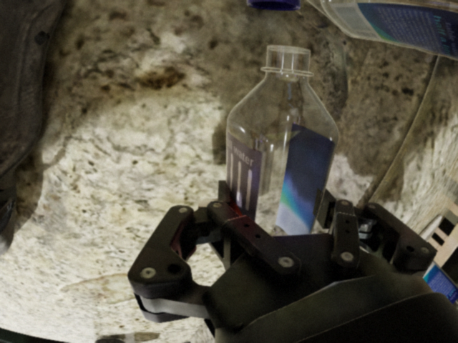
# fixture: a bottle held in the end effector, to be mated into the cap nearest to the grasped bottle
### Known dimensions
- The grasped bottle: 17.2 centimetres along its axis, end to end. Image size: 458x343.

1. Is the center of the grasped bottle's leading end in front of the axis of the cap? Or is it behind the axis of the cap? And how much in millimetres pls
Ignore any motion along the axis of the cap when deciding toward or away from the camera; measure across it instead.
Can't tell exactly from this view: probably between 7.0 mm in front and 8.0 mm behind. A closer look or another angle would help.
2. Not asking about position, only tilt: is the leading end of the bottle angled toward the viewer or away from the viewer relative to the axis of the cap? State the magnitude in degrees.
6° away
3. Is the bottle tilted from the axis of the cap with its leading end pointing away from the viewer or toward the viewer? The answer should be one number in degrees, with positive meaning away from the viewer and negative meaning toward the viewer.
+6
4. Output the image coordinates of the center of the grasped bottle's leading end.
(288, 48)
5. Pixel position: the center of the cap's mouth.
(273, 6)
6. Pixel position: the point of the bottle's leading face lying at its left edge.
(267, 46)
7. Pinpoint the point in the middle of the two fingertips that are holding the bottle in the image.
(268, 189)
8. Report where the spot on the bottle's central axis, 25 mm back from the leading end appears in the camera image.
(285, 88)
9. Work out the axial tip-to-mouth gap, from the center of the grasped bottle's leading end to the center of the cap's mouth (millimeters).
25.8
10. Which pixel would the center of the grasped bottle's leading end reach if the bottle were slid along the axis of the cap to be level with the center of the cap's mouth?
(290, 6)
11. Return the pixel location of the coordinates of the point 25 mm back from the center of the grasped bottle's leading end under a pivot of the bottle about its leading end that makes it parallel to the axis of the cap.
(285, 88)
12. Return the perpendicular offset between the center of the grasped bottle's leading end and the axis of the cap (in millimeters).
10.6
